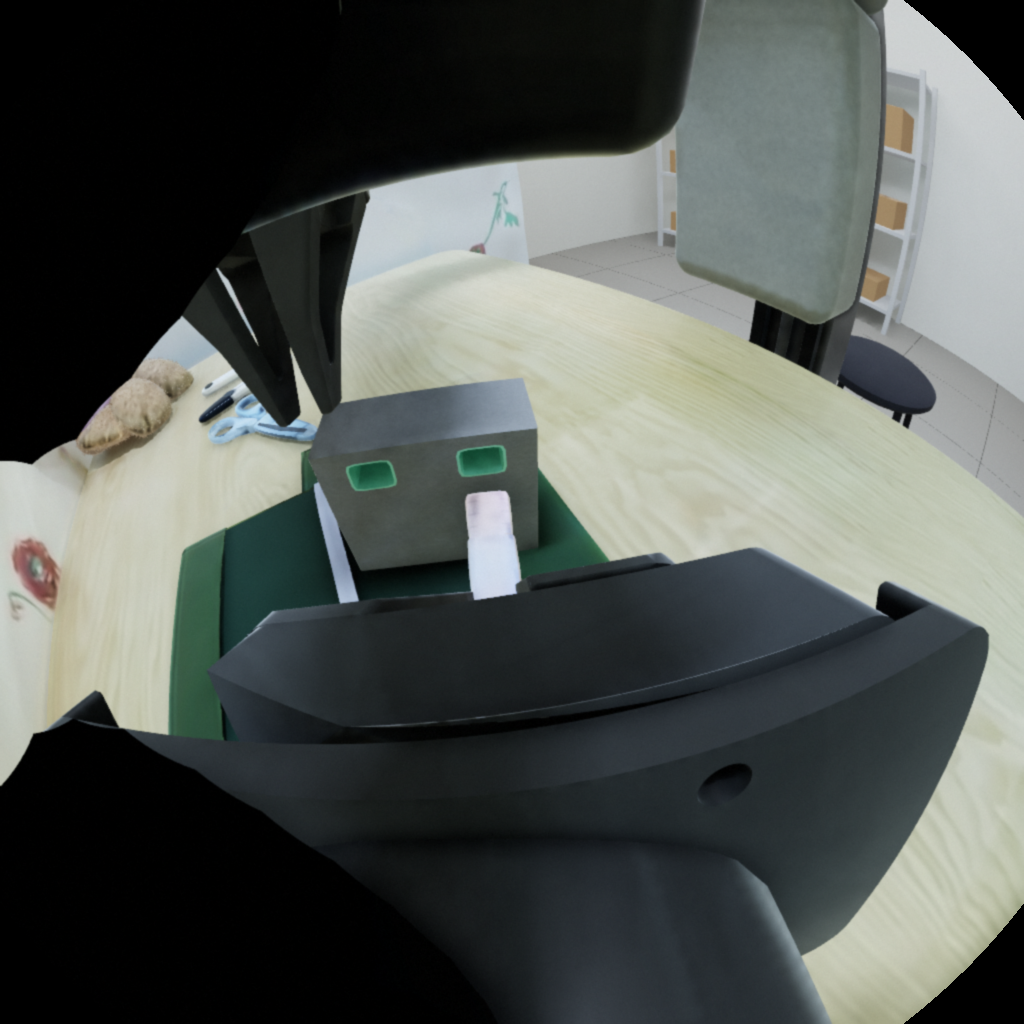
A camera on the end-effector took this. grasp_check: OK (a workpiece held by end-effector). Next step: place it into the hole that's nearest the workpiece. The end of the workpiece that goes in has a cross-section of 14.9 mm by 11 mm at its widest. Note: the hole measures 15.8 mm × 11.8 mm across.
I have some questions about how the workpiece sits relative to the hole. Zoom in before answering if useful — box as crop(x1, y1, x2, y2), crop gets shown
crop(380, 390, 640, 650)
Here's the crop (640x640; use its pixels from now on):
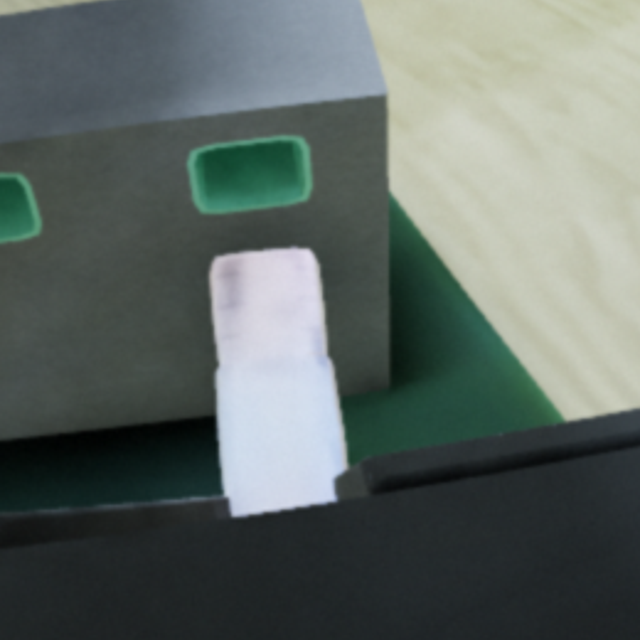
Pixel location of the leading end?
(263, 264)
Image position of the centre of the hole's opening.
(250, 175)
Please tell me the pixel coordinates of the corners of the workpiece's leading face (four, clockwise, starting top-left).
(209, 248), (313, 238), (314, 279), (215, 288)
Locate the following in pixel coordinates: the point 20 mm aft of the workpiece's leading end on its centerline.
(275, 381)
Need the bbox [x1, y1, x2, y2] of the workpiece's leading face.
[209, 238, 314, 288]
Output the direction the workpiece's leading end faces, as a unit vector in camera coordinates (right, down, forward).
[-0.11, -0.77, 0.63]
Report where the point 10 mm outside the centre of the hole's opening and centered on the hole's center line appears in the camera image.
(256, 221)
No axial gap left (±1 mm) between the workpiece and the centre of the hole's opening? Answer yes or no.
no
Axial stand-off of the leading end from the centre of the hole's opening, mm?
14.2 mm
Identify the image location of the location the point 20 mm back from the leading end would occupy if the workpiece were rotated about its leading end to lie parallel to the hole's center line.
(277, 374)
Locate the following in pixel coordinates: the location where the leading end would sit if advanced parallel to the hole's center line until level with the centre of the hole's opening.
(254, 197)
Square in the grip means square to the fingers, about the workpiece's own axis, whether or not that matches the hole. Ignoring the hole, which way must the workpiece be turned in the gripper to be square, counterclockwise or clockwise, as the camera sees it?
It must be turned counterclockwise in the gripper.
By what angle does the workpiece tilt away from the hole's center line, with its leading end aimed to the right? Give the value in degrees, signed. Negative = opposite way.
1.1
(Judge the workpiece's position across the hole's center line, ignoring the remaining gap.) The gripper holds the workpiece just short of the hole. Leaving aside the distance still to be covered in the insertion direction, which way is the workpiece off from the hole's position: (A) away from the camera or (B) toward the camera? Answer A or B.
A
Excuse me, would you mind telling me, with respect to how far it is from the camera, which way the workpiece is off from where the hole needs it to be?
Too far from the camera
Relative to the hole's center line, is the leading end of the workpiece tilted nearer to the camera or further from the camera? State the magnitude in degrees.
4.0 deg nearer
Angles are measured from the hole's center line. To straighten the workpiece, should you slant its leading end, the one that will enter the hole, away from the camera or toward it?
away
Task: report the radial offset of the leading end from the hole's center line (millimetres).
4.3
